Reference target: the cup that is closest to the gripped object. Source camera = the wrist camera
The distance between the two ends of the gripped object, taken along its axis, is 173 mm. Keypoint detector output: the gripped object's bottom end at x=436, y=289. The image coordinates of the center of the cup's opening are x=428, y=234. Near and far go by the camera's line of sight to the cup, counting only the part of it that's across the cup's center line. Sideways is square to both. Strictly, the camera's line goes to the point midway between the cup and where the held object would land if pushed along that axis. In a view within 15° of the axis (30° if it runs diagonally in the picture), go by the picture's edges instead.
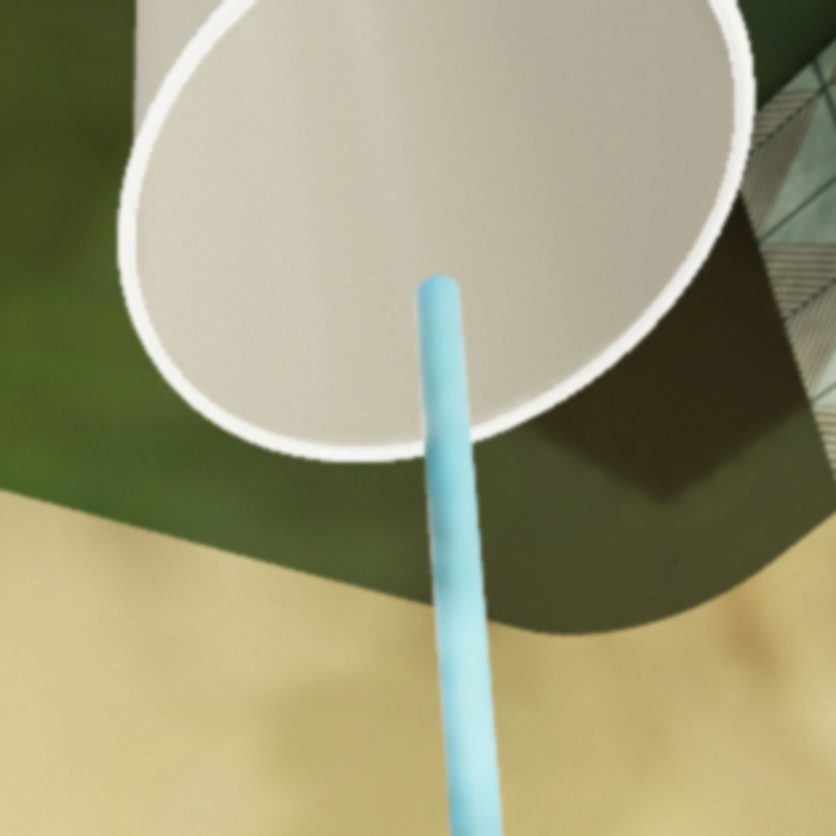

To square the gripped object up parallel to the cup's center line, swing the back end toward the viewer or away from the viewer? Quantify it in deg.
Toward, 2 degrees

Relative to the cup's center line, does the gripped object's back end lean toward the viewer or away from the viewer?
Away
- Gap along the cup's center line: 17.5 mm
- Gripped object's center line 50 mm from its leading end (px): x=457, y=576
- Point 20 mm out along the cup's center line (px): x=449, y=328

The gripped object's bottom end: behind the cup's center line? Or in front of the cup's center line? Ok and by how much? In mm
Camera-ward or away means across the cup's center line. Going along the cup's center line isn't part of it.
In front, 5.6 mm

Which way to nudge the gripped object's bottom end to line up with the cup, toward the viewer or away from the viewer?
Away
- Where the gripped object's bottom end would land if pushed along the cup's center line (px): x=417, y=206
